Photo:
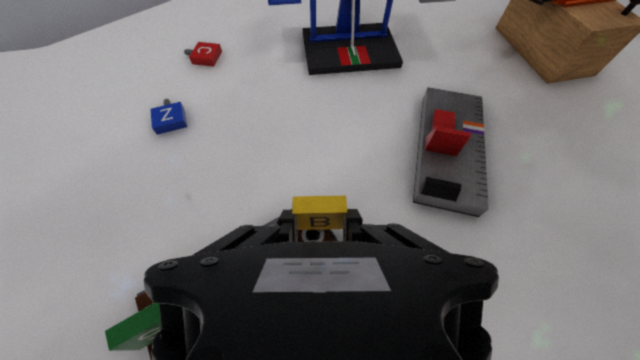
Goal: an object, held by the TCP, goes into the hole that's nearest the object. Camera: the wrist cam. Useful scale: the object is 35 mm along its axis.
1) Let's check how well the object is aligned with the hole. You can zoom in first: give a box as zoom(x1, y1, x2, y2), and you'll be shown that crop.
zoom(260, 180, 360, 280)
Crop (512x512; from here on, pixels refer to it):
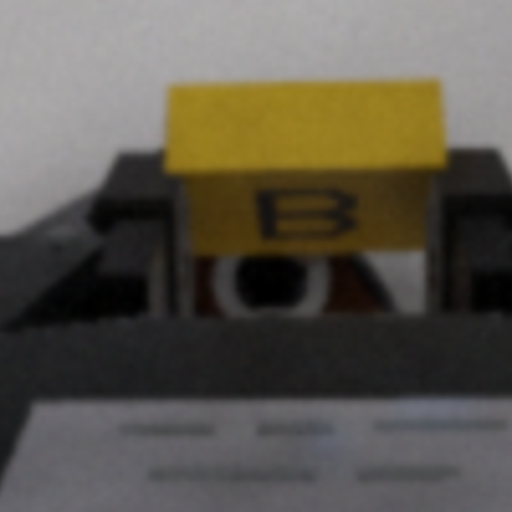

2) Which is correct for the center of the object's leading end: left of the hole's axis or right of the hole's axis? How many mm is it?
4 mm right

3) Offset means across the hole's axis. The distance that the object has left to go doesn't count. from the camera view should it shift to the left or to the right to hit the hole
to the left

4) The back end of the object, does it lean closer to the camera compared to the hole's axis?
Yes

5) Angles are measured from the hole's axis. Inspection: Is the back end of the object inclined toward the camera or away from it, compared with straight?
The back end is inclined 2° toward the camera.

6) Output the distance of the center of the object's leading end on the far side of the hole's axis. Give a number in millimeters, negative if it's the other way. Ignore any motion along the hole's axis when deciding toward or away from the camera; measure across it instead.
0

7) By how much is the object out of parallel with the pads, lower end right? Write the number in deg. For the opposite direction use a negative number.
1

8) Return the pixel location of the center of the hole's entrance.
x=271, y=279

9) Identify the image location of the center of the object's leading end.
x=309, y=248

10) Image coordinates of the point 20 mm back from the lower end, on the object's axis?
x=306, y=183

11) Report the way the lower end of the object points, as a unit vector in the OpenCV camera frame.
[0.01, 0.48, 0.88]

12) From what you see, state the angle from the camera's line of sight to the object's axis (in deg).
19

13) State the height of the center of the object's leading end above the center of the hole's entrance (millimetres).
9

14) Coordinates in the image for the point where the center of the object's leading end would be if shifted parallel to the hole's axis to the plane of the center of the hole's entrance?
x=308, y=276

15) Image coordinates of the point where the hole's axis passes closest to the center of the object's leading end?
x=270, y=251

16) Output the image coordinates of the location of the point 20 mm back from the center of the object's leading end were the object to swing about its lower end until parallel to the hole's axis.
x=310, y=176
